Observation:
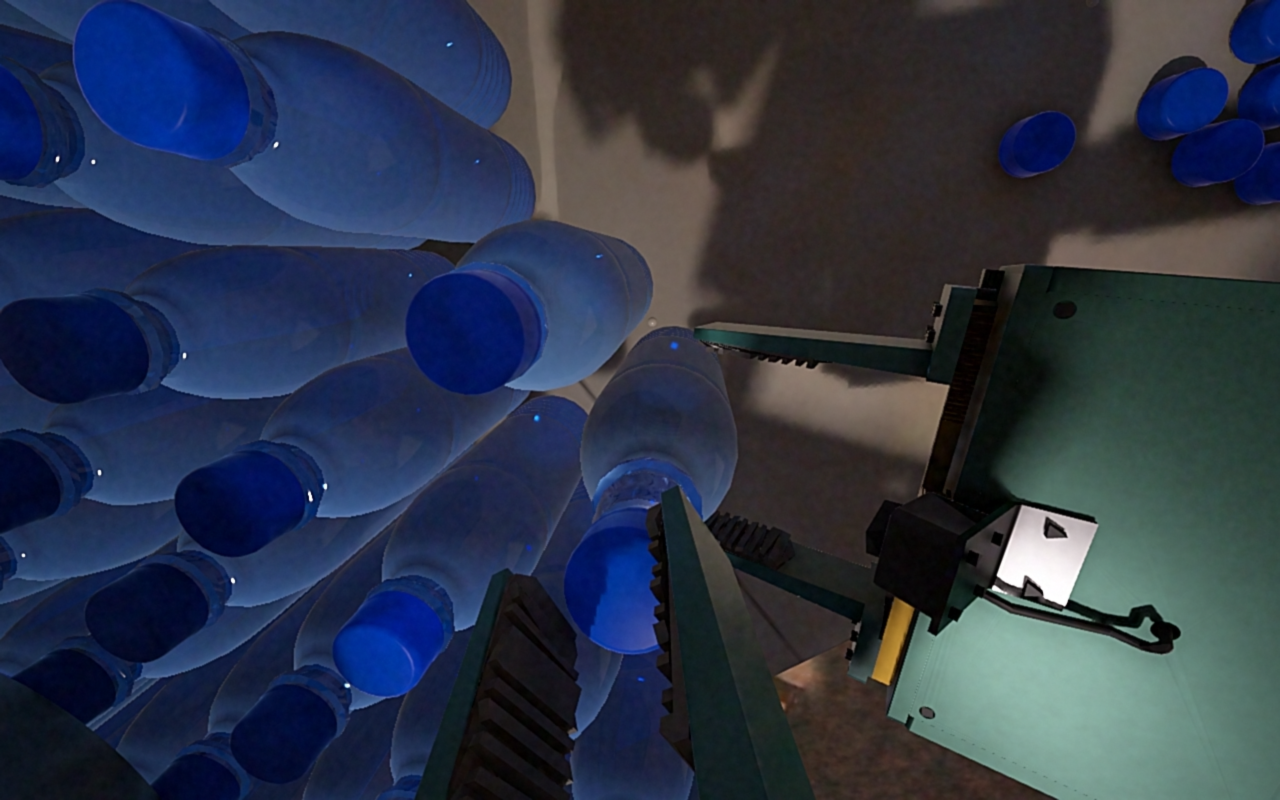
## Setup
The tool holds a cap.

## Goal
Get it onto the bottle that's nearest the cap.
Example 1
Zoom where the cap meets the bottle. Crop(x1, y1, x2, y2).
crop(560, 450, 760, 650)
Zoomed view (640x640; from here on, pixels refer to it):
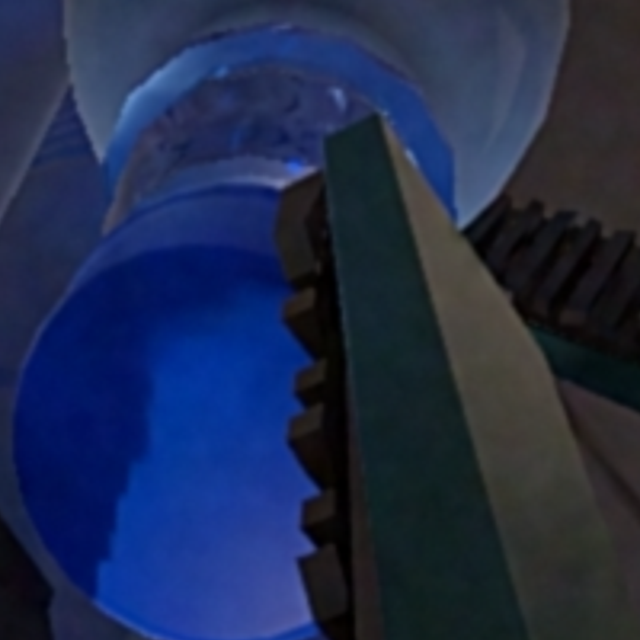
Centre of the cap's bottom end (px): (245, 372)
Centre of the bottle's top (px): (259, 296)
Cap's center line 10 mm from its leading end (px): (218, 435)
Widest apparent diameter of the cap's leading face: 394 px
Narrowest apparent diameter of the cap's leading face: 360 px
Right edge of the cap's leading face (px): (438, 421)
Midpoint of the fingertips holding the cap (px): (165, 390)
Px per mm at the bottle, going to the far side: 11.2
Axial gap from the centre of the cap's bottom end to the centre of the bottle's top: 6 mm
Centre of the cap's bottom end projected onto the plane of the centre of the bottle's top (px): (253, 328)
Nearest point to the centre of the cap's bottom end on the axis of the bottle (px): (251, 338)
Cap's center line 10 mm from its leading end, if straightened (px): (229, 460)

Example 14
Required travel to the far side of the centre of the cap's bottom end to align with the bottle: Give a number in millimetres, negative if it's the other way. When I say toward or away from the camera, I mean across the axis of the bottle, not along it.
-3

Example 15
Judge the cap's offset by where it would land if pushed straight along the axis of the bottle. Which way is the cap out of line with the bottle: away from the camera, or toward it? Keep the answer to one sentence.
It is out of line away from the camera.

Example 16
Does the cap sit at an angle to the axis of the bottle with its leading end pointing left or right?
Right

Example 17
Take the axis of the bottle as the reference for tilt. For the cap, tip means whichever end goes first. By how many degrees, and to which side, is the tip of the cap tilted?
6° to the right

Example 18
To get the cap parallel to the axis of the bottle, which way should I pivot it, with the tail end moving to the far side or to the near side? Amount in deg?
10 deg to the far side
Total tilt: 12 deg
